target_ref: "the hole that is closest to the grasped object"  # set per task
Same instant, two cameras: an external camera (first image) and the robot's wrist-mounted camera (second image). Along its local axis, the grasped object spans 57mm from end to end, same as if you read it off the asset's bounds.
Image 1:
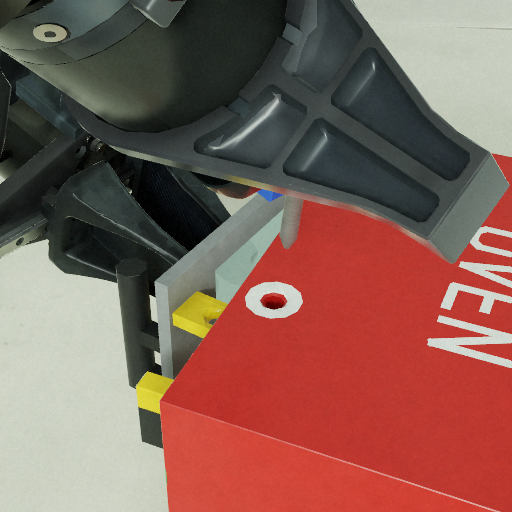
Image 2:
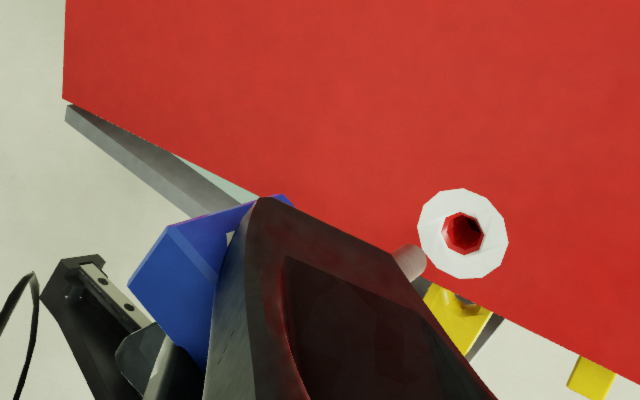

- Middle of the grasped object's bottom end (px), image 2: (419, 253)
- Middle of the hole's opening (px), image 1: (273, 299)
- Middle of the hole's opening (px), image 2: (461, 234)
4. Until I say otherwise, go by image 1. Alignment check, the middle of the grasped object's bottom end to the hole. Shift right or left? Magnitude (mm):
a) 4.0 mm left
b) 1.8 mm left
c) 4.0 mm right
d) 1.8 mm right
a
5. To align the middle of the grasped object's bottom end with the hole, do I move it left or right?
Left
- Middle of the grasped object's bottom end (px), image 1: (286, 247)
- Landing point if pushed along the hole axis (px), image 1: (284, 303)
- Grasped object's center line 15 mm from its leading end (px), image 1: (292, 213)
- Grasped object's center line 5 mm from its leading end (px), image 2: (410, 260)
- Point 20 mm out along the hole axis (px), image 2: (421, 265)
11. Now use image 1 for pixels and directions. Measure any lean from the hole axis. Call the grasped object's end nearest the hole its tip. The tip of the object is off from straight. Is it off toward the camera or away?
away
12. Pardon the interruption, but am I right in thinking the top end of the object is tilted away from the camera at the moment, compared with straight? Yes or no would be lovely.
No
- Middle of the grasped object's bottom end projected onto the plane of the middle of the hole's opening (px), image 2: (468, 217)
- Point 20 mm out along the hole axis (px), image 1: (274, 254)
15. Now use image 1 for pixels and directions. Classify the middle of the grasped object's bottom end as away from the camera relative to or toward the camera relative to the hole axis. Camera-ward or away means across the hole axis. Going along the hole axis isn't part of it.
Toward
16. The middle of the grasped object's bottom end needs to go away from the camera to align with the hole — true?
Yes
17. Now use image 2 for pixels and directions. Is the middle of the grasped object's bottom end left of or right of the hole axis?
Right
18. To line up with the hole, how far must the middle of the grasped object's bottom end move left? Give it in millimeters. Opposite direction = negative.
1.4
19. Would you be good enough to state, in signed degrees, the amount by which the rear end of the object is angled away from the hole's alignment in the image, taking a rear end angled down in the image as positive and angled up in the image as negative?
-6°
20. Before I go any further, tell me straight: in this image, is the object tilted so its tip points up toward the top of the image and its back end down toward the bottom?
No
